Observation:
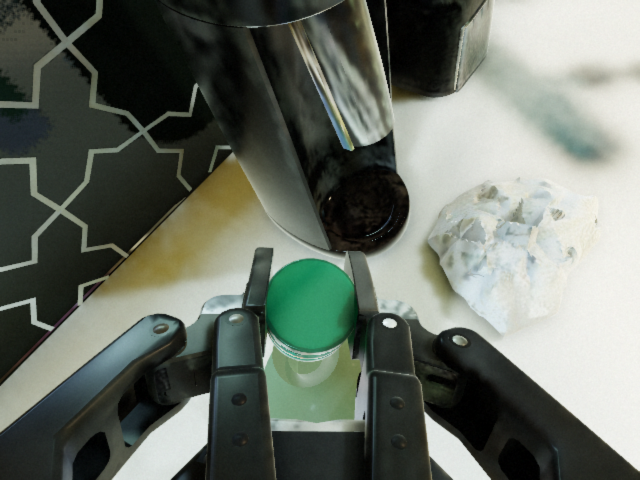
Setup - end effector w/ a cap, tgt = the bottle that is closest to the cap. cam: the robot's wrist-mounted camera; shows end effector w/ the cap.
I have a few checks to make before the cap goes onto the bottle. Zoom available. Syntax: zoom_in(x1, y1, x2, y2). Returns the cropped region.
zoom_in(200, 230, 380, 410)
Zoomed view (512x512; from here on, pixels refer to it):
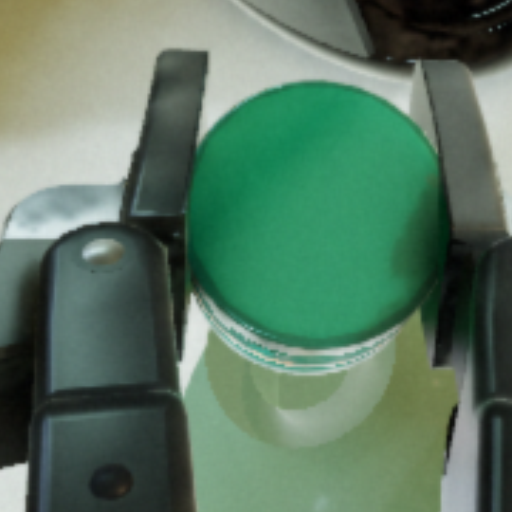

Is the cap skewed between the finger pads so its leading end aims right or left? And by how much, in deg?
0 deg

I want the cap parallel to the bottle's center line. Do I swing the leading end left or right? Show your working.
Leading end at (306, 252)
20 mm back along its center line: (316, 213)
If it were straight, that would be at (271, 202)
The difference has a component of 43.9 px right
At about 8.52 px/mm, that's 43.9 / 8.52 = 5.2 mm
Its back end leans asin(5.2 / 20) = 15° that way, so its leading end points left
=> right

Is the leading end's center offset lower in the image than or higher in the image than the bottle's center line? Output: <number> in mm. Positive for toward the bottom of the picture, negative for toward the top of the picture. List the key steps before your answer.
Leading end at (306, 252), bottle at (299, 345)
Gap along the axis ≈ 4.4 mm
Pushed straight on, it lands at (313, 262)
Its miss has a component of 82.6 px toward the top of the picture
Scale that way ≈ 7.56 px/mm
Offset = 82.6 / 7.56 = 10.9 mm
=> -10.9

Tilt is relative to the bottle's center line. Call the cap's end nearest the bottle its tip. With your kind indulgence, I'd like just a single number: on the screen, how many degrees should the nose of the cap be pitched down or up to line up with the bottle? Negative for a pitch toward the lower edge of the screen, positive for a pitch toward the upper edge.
-4°

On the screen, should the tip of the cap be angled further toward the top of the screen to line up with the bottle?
No
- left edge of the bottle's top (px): (204, 349)
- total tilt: 15 deg
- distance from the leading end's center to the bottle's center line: 11.1 mm
